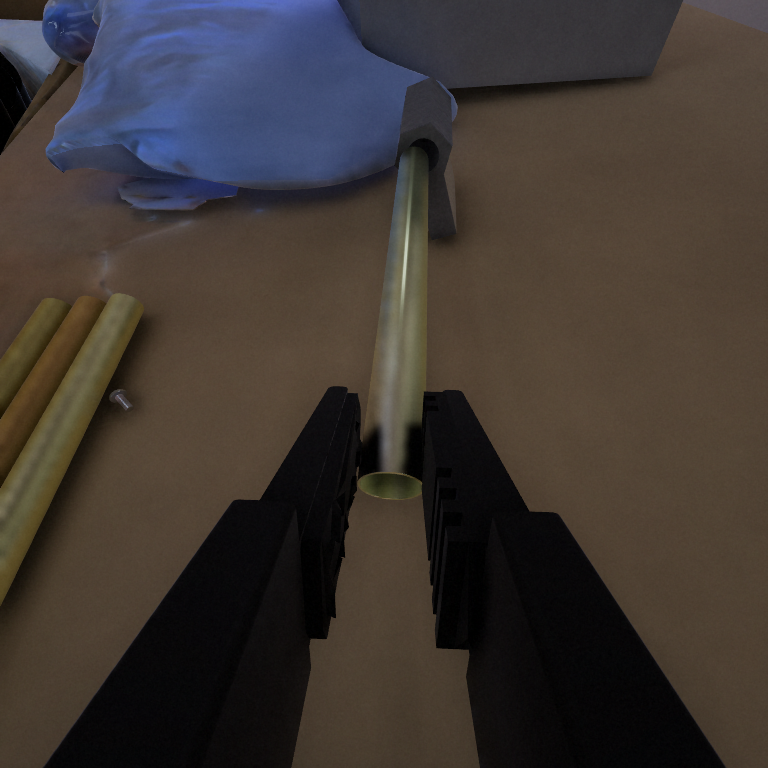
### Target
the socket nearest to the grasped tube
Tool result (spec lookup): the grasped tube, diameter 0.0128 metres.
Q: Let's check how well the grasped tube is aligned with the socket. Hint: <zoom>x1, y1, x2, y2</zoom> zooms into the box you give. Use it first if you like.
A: <zoom>360, 130, 490, 260</zoom>
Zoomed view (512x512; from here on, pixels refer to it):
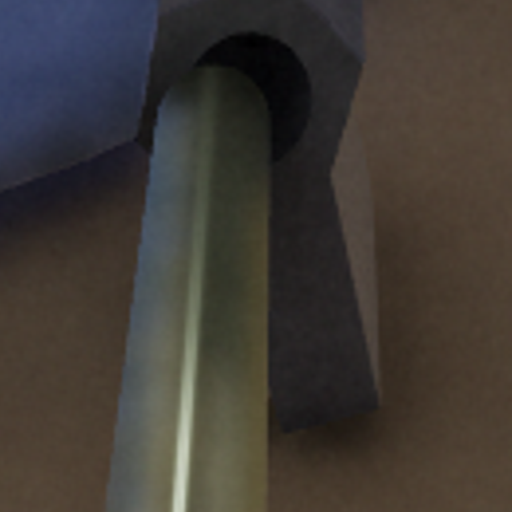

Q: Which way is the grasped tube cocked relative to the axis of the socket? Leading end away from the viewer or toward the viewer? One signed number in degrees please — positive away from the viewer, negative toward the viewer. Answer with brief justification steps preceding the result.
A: Leading end at (212, 129)
50 mm back along its center line: (196, 353)
If it were straight, that would be at (189, 392)
The difference has a component of 38.2 px toward the viewer
At about 10.06 px/mm, that's 38.2 / 10.06 = 3.8 mm
Its rear end leans asin(3.8 / 50) = 4° that way, so its leading end points away from the viewer
=> 4

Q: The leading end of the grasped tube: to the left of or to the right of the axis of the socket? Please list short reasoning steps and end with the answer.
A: Leading end at (212, 129), socket at (246, 104)
Gap along the axis ≈ 2.3 mm
Pushed straight in, it lands at (213, 119)
Its miss has a component of 32.0 px to the left
Scale that way ≈ 8.91 px/mm
Offset = 32.0 / 8.91 = 3.6 mm
=> Left

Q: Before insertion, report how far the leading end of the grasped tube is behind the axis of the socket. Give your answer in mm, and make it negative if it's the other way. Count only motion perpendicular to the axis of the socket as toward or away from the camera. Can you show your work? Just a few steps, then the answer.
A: Leading end at (212, 129), socket at (246, 104)
Gap along the axis ≈ 2.3 mm
Pushed straight in, it lands at (213, 119)
Its miss has a component of 16.7 px away from the viewer
Scale that way ≈ 9.54 px/mm
Offset = 16.7 / 9.54 = 1.8 mm
=> 1.8
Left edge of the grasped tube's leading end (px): (155, 126)
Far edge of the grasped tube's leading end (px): (208, 189)
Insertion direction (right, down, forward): [0.09, -0.82, 0.56]
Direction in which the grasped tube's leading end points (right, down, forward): [0.08, -0.78, 0.62]
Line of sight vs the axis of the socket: 24 degrees
